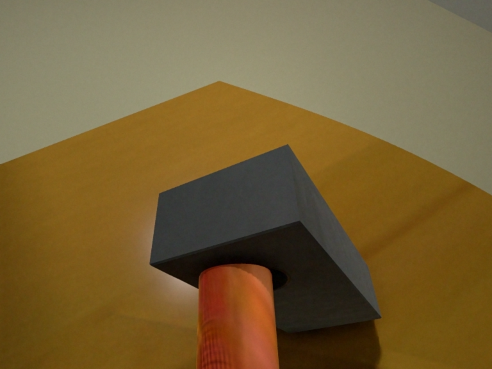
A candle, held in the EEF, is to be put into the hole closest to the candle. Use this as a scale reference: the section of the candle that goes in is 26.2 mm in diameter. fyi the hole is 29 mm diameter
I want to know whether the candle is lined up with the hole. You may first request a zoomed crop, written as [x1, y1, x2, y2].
[140, 149, 360, 369]
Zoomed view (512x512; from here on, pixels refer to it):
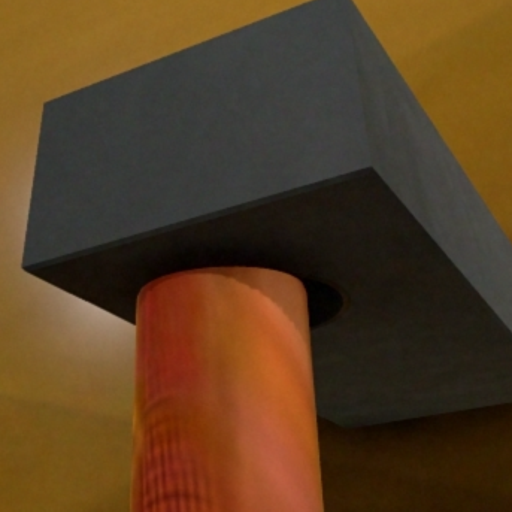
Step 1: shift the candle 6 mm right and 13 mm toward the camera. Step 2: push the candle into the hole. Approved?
Not yet. That move goes the wrong way. Swing the candle's tail end 5° toward the camera, pivoting on its leading end. Move the candle 6 mm right and 13 mm away from the camera. Then push it straight in.
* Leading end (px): [221, 292]
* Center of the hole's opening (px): [257, 308]
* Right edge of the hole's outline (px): [343, 304]
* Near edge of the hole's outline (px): [258, 274]
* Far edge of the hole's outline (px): [257, 336]
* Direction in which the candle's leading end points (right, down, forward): [-0.05, -0.85, 0.52]
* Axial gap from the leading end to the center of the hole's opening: 2 mm
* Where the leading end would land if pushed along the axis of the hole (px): [221, 281]
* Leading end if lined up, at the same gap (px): [258, 319]
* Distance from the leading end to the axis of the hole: 14 mm
